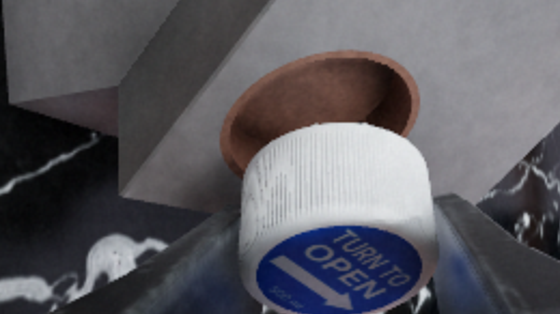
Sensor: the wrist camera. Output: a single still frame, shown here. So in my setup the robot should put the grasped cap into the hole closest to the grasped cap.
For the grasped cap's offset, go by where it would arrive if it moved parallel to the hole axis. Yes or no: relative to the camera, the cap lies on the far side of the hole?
Yes
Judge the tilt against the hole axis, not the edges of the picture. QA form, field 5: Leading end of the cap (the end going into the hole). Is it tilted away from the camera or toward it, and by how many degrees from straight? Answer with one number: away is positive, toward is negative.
2.3°
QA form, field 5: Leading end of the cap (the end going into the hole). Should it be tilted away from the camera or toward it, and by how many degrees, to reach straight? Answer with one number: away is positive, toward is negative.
-2.3°
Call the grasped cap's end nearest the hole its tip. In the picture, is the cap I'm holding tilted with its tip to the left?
No
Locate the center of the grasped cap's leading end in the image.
(336, 182)
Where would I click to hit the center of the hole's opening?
(323, 125)
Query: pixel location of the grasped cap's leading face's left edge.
(245, 196)
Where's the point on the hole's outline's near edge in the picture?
(305, 63)
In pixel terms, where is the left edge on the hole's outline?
(232, 155)
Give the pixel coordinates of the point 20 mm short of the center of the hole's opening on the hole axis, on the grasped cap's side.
(354, 231)
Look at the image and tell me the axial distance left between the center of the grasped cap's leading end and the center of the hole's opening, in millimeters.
6.9
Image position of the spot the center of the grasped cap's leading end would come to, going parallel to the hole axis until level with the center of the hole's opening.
(326, 148)
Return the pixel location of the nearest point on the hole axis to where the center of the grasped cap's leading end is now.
(333, 159)
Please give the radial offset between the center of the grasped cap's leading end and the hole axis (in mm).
6.2
